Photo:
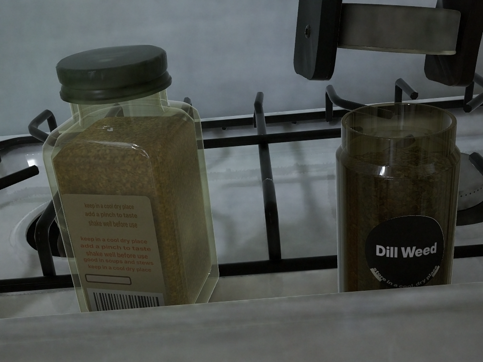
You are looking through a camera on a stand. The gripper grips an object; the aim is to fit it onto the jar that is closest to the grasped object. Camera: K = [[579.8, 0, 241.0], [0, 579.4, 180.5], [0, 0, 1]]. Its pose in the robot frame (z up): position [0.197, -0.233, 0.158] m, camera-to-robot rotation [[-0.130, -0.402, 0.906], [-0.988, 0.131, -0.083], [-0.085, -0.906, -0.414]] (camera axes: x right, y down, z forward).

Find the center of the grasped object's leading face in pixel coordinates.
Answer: (384, 49)

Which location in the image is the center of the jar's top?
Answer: (397, 119)

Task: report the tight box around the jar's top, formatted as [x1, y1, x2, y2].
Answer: [341, 102, 456, 139]

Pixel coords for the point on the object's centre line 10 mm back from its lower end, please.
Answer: (388, 18)

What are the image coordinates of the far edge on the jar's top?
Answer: (397, 102)

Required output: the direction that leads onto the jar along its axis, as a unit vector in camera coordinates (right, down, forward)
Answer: [0.09, 0.91, 0.41]

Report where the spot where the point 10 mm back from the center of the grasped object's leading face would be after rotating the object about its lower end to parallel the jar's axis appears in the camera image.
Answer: (385, 18)

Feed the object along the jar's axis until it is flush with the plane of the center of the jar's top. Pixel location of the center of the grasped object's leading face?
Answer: (383, 118)

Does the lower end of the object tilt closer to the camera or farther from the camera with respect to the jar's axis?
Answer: Closer

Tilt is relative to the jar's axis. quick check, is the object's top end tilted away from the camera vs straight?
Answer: yes

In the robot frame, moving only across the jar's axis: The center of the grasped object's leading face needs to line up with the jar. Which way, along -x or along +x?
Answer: -x

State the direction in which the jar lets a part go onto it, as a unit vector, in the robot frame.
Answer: [0.00, 0.00, -1.00]

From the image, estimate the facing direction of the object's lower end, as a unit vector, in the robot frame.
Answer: [-0.14, 0.16, -0.98]

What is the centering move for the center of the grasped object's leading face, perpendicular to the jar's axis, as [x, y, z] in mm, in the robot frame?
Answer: [-2.6, -4.1, 0.0]

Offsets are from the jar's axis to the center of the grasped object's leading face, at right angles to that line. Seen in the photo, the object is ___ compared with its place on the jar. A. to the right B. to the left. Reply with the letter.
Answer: B
